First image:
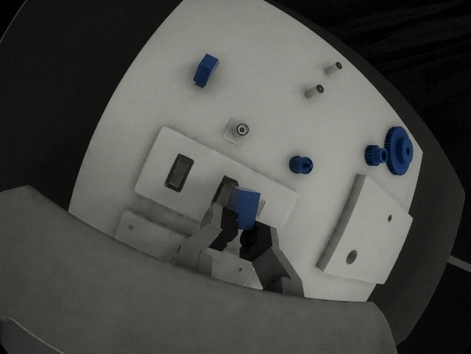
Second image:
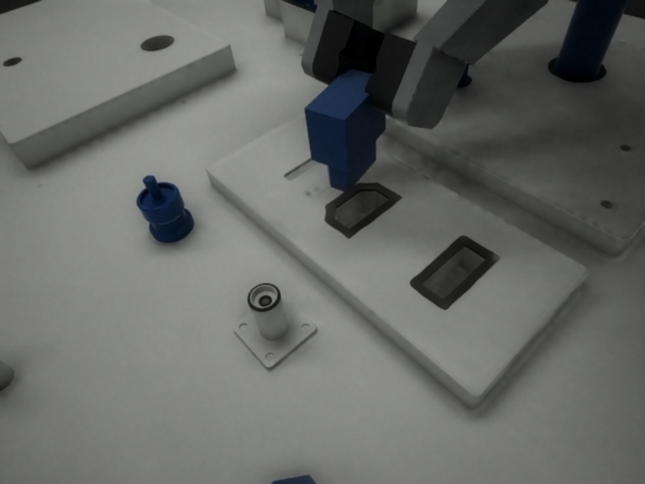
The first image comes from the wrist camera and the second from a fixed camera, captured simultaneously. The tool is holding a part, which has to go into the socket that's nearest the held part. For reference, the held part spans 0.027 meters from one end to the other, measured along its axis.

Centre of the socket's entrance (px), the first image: [226, 194]
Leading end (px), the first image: [234, 201]
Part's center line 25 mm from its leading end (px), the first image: [245, 210]
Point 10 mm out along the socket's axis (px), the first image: [229, 197]
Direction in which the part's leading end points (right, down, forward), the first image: [-0.25, -0.08, 0.97]
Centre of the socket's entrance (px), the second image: [359, 205]
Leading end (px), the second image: [351, 172]
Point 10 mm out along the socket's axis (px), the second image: [358, 182]
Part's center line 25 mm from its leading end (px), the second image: [346, 98]
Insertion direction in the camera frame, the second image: [0.08, 0.64, 0.76]
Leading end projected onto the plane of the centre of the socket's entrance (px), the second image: [352, 198]
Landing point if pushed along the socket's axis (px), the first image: [231, 198]
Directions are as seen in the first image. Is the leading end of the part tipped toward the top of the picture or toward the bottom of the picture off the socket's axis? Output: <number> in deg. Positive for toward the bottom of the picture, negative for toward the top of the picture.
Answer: 0
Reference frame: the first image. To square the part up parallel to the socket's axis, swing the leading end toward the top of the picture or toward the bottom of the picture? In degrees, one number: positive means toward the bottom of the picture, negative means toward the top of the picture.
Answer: 0
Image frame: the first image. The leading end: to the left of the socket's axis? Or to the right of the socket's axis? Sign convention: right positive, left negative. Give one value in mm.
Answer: 3
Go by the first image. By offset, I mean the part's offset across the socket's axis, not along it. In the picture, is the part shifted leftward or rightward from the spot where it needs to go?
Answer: It's shifted rightward.
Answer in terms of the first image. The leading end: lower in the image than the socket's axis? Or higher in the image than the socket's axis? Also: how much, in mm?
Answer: Lower, 3 mm
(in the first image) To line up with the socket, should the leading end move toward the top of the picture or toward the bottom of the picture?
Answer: Up
